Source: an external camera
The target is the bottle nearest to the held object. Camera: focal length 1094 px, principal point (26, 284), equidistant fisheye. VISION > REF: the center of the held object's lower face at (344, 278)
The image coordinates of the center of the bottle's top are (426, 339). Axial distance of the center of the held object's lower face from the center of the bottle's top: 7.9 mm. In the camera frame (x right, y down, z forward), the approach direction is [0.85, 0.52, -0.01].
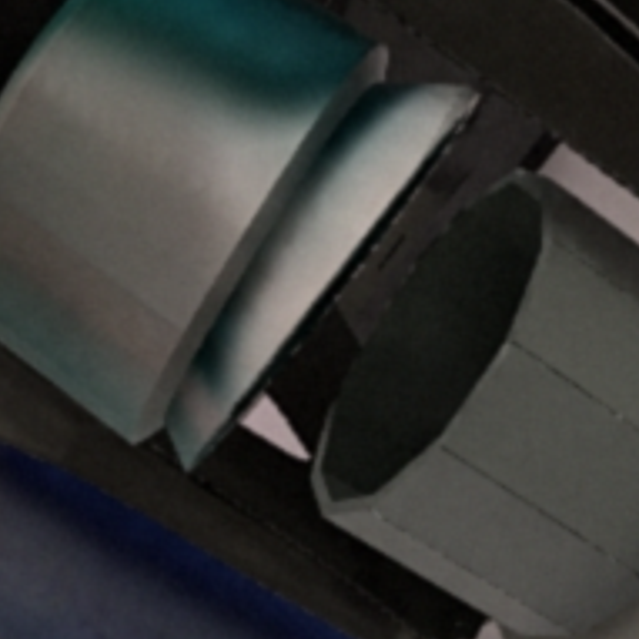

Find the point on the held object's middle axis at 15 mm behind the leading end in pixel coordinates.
(190, 159)

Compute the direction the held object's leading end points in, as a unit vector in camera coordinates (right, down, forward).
[0.75, 0.62, -0.25]

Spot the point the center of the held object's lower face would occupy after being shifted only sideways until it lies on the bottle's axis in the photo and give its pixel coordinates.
(343, 284)

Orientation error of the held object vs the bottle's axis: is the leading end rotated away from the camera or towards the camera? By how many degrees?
15 degrees towards

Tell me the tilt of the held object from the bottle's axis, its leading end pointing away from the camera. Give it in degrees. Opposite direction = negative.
-15

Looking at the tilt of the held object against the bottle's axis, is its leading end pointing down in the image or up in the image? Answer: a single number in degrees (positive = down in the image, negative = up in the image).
5

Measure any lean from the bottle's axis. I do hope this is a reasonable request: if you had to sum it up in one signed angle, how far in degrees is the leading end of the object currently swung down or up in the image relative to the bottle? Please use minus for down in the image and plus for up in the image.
-5°

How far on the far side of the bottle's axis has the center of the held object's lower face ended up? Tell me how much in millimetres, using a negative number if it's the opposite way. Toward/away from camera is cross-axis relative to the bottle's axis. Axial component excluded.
0.7
